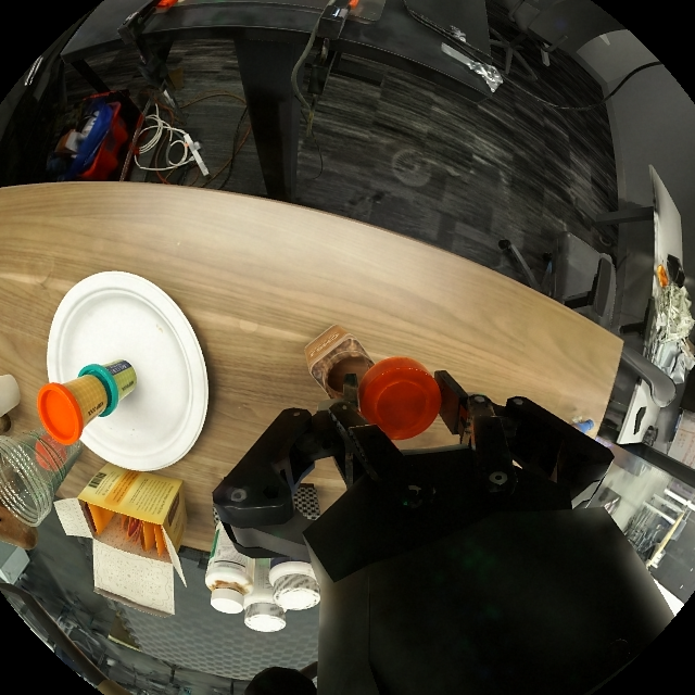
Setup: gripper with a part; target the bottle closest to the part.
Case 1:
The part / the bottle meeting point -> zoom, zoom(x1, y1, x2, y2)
zoom(290, 320, 460, 490)
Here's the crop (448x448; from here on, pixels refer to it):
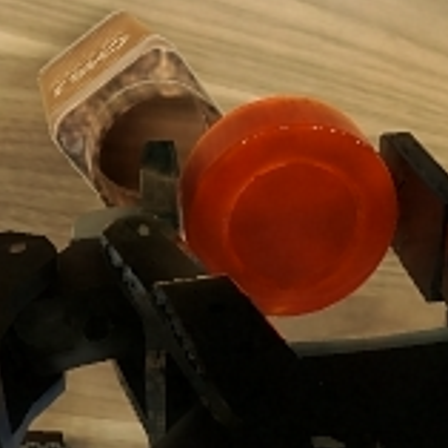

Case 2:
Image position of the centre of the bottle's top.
(165, 163)

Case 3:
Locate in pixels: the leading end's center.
(280, 193)

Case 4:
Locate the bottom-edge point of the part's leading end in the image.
(274, 281)

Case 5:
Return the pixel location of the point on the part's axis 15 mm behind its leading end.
(293, 224)

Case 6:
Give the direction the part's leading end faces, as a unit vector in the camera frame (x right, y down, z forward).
[-0.02, -0.27, 0.96]

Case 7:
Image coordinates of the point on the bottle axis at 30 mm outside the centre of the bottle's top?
(193, 203)

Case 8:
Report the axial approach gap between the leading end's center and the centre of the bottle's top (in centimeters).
3.28 cm

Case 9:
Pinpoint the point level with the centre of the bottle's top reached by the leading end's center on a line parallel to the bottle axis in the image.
(236, 152)

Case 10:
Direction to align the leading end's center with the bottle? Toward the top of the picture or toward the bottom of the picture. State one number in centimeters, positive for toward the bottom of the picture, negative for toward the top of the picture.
+0.17

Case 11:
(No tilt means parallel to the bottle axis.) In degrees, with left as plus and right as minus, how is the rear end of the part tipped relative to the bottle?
+10°

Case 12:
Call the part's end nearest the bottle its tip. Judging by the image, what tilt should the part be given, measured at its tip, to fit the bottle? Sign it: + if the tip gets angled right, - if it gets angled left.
-10°

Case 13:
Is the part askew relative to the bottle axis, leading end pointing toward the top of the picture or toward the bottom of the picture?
up

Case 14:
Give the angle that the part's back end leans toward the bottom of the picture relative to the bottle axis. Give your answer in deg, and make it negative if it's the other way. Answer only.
+5

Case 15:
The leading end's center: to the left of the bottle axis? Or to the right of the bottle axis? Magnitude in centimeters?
right, 1.87 cm

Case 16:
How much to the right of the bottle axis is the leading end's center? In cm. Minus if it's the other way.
+1.87
